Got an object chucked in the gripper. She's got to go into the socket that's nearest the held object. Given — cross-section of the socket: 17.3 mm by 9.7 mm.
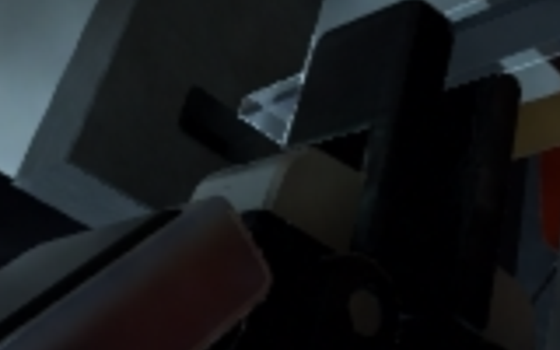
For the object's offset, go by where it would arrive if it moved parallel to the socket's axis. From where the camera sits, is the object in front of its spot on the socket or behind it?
in front
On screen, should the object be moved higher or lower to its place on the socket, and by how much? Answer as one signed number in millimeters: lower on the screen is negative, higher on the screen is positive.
+1.9 mm
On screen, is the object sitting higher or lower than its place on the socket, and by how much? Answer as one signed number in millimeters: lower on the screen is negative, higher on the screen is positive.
-1.9 mm
